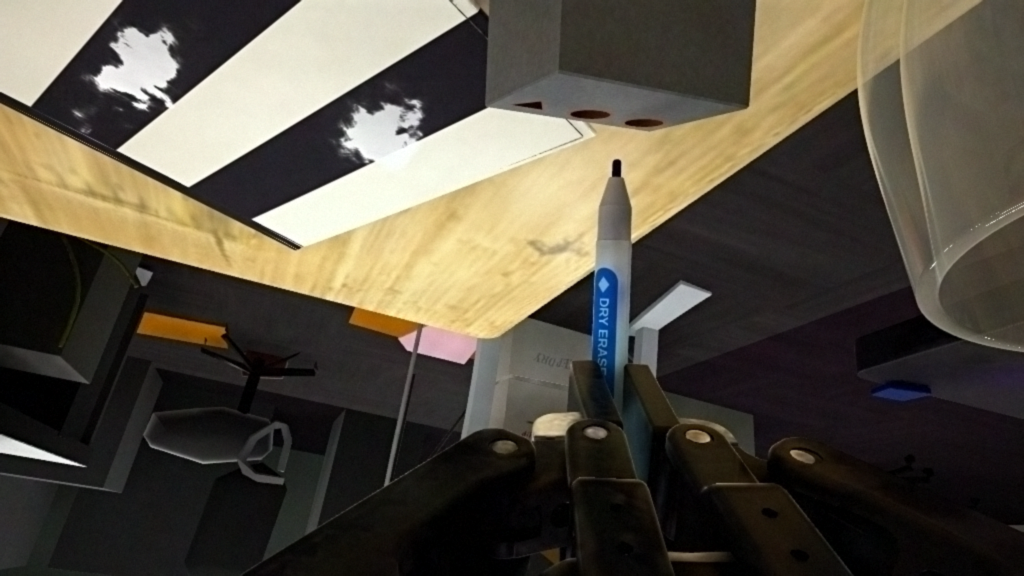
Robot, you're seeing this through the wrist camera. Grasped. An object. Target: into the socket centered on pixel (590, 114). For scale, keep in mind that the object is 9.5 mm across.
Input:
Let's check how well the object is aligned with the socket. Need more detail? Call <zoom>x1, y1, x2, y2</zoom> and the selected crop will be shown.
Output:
<zoom>490, 70, 730, 310</zoom>
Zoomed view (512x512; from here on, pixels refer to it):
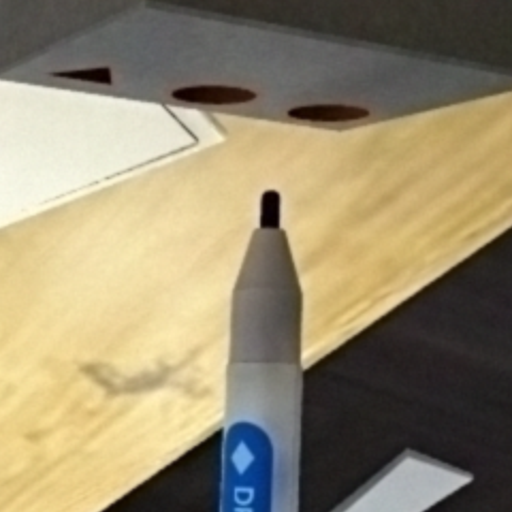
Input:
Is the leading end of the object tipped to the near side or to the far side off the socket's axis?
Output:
far side
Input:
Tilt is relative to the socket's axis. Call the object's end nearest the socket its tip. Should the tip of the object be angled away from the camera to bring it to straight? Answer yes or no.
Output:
no
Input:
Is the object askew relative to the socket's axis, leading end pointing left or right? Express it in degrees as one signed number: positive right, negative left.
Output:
-1
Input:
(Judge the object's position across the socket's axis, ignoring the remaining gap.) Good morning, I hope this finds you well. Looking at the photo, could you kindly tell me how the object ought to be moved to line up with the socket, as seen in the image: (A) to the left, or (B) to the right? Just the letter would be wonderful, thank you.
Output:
A
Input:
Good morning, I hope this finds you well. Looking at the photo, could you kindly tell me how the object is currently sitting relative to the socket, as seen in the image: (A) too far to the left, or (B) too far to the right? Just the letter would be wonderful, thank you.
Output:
B
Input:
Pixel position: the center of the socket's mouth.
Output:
(213, 95)
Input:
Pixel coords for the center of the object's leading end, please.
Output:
(271, 190)
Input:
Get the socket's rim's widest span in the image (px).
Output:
85
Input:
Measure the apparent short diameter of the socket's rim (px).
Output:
18
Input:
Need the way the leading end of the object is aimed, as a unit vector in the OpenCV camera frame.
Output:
[0.04, -1.00, 0.02]
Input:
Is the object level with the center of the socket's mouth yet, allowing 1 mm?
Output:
no
